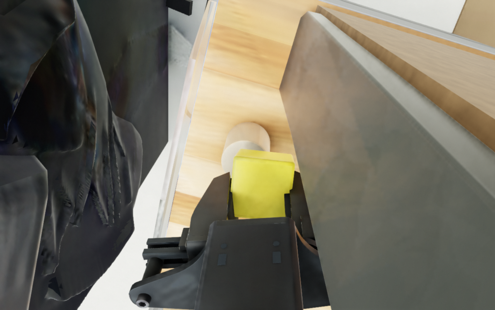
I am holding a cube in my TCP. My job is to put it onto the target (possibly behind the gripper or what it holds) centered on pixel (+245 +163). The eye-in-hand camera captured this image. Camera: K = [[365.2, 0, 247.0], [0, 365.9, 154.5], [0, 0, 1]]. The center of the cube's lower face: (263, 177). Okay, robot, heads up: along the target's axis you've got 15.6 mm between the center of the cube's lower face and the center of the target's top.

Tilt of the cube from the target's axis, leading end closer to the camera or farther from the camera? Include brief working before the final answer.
Leading end at (263, 177)
20 mm back along its center line: (261, 186)
If it were straight, that would be at (262, 197)
The difference has a component of 10.3 px closer to the camera
At about 1.71 px/mm, that's 10.3 / 1.71 = 6.0 mm
Its rear end leans asin(6.0 / 20) = 17° that way, so its leading end points farther from the camera
=> farther

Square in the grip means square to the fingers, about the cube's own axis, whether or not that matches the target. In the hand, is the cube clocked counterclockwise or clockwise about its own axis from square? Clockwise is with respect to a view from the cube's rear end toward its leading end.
clockwise

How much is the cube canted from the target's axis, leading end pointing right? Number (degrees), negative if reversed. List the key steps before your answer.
Leading end at (263, 177)
20 mm back along its center line: (261, 186)
If it were straight, that would be at (262, 197)
The difference has a component of 1.6 px left
At about 2.01 px/mm, that's 1.6 / 2.01 = 0.8 mm
Its rear end leans asin(0.8 / 20) = 2° that way, so its leading end points right
=> 2

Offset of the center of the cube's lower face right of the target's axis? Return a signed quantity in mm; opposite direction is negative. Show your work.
Leading end at (263, 177), target at (245, 163)
Gap along the axis ≈ 15.6 mm
Pushed straight on, it lands at (263, 164)
Its miss has a component of 18.6 px right
Scale that way ≈ 1.7 px/mm
Offset = 18.6 / 1.7 = 10.9 mm
=> 10.9
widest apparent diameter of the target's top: 49 px
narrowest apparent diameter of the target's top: 43 px
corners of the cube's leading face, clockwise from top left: (239, 148), (292, 153), (286, 206), (234, 200)
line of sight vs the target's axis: 28°
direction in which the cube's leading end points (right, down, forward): [0.08, -0.15, 0.98]
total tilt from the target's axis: 18°
